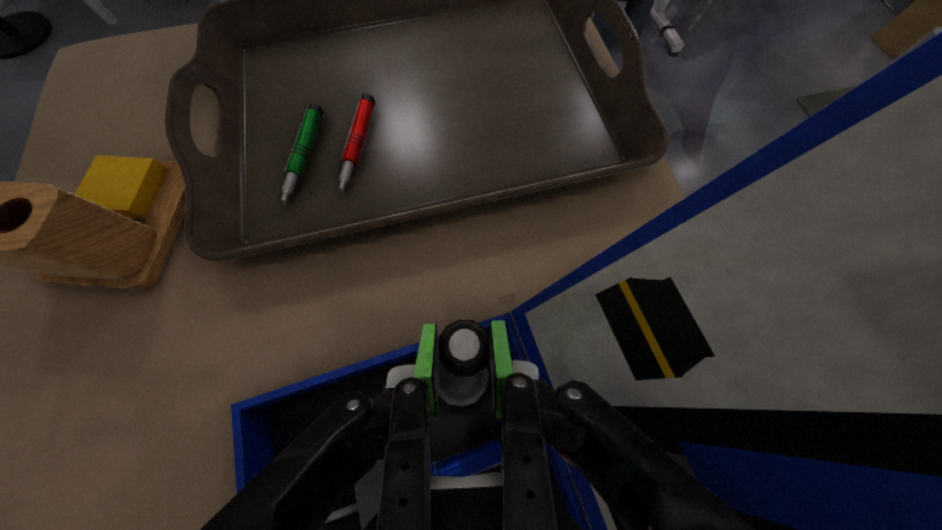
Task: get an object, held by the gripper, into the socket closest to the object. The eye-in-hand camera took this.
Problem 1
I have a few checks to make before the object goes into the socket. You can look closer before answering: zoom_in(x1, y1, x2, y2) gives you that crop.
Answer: zoom_in(390, 250, 560, 420)
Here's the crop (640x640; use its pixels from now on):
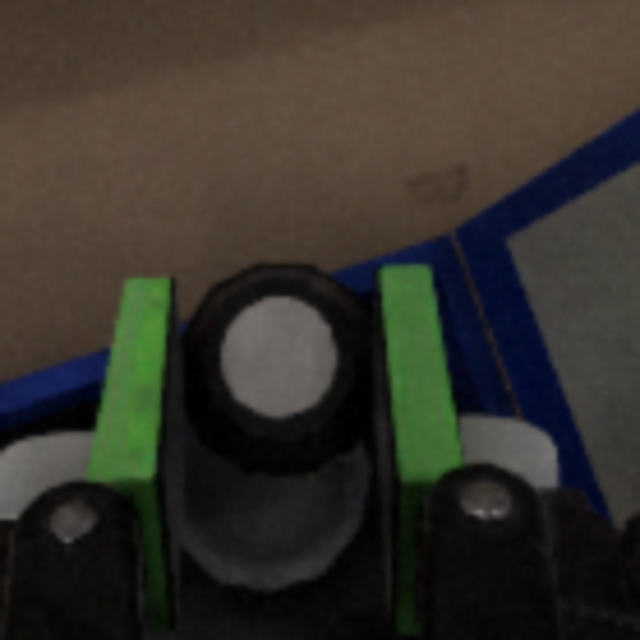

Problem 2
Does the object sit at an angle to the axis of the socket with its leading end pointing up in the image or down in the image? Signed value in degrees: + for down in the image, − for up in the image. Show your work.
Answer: Leading end at [282, 378]
20 mm back along its center line: [280, 361]
If it were straight, that would be at [279, 370]
The difference has a component of 9.4 px up in the image
At about 7.87 px/mm, that's 9.4 / 7.87 = 1.2 mm
Its rear end leans asin(1.2 / 20) = 3° that way, so its leading end points down in the image
So: 3

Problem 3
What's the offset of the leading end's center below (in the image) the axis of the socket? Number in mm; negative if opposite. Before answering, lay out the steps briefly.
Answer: Leading end at [282, 378], socket at [265, 474]
Gap along the axis ≈ 45.7 mm
Pushed straight in, it lands at [288, 390]
Its miss has a component of 84.5 px up in the image
Scale that way ≈ 5.72 px/mm
Offset = 84.5 / 5.72 = 14.8 mm
So: -14.8

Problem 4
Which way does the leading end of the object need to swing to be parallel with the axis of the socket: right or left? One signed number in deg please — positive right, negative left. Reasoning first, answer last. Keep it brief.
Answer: Leading end at [282, 378]
20 mm back along its center line: [280, 361]
If it were straight, that would be at [279, 370]
The difference has a component of 0.9 px right
At about 7.54 px/mm, that's 0.9 / 7.54 = 0.1 mm
Its rear end leans asin(0.1 / 20) = 0° that way
So: 0

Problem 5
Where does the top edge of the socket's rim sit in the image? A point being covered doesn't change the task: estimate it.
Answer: [265, 383]

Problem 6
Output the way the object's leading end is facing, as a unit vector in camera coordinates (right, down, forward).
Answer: [0.00, 0.38, 0.93]
